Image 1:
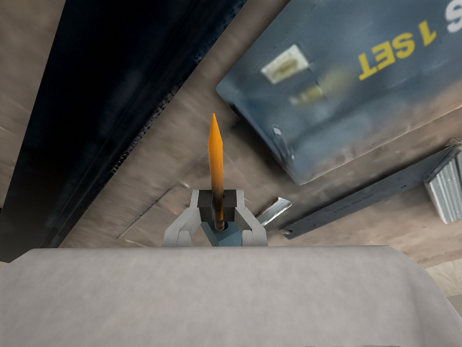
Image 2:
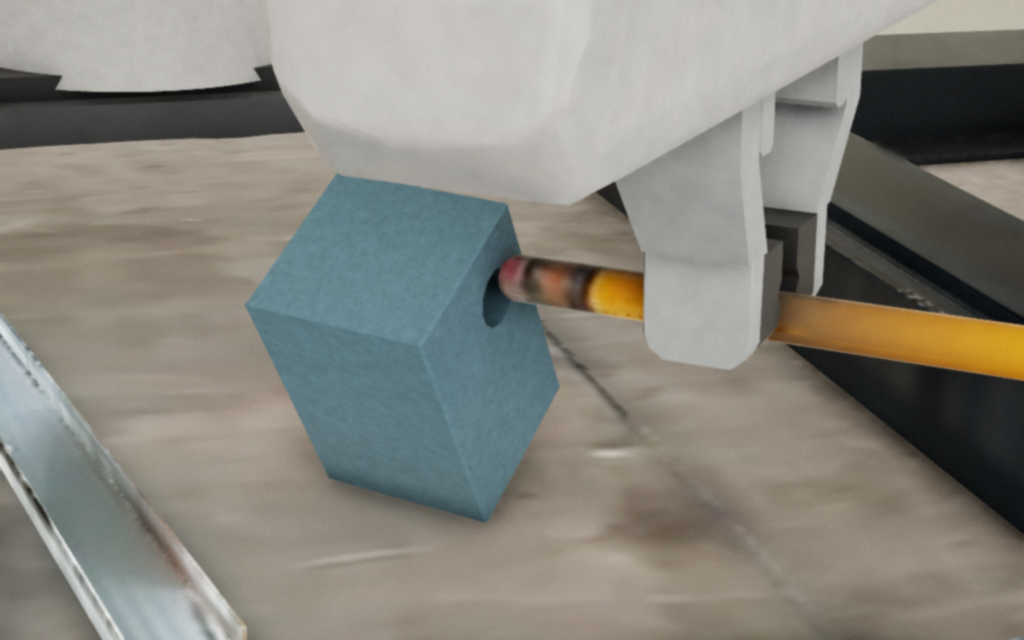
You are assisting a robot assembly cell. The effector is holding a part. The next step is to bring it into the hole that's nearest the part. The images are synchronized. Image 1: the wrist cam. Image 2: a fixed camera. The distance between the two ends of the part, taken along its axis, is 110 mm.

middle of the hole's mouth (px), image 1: [222, 225]
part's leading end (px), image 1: [219, 228]
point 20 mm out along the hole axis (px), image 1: [221, 211]
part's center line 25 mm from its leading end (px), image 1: [219, 212]
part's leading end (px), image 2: [506, 276]
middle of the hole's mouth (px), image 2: [497, 297]
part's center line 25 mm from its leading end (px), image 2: [635, 295]
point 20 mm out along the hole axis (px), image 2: [600, 319]
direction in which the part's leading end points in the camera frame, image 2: [-0.88, -0.14, 0.45]
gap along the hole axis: 0.5 mm
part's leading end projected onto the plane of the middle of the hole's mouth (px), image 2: [503, 275]
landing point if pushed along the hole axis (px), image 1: [219, 228]
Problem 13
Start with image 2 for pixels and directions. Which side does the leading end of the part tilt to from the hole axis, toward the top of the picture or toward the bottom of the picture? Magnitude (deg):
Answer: 3 degrees down
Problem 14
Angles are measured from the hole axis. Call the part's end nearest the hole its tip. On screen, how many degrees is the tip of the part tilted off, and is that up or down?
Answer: 3°, down
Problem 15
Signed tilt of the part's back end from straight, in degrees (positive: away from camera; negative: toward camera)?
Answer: -2°
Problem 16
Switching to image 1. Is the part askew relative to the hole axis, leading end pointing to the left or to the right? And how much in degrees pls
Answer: 0 degrees
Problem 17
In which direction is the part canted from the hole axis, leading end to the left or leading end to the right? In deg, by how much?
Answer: 0 degrees
